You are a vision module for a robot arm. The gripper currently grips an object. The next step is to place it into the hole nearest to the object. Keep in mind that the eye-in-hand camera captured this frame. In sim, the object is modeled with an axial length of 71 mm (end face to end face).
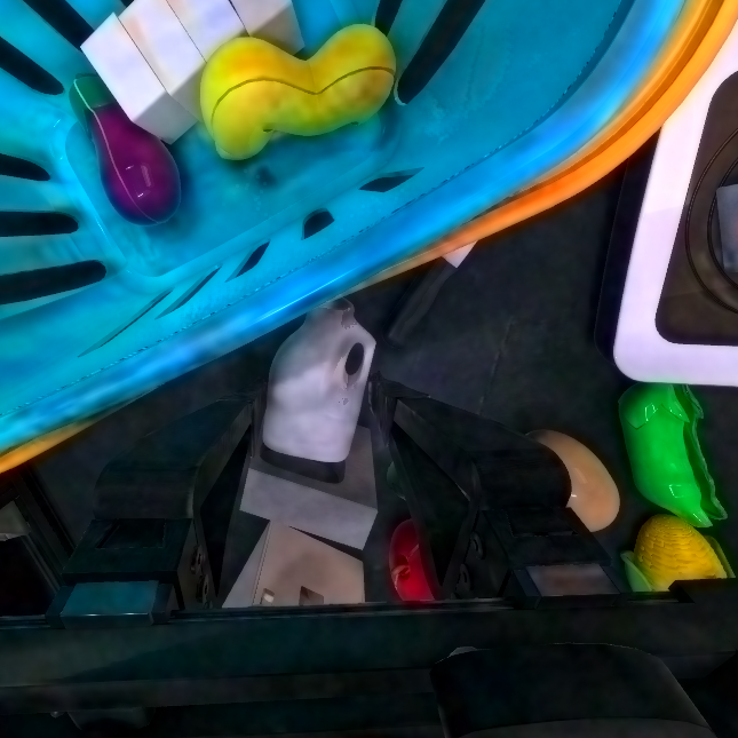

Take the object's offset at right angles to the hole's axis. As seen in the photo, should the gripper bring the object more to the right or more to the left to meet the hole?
It should bring it more to the right.
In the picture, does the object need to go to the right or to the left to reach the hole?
It needs to go to the right.
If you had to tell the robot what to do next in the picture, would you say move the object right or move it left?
I'd say move it right.
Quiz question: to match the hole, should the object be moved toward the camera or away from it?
Away from it
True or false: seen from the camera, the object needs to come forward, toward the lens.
False
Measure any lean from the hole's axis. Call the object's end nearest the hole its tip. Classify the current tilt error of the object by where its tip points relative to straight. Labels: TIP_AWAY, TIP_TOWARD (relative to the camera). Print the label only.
TIP_AWAY
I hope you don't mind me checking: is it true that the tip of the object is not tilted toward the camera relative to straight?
Yes
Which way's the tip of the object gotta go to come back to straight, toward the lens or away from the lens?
Toward
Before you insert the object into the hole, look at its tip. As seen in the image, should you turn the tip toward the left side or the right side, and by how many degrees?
The left side, 5.2 degrees
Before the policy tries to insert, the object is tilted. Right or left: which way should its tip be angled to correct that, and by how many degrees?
Left, 5.2 degrees
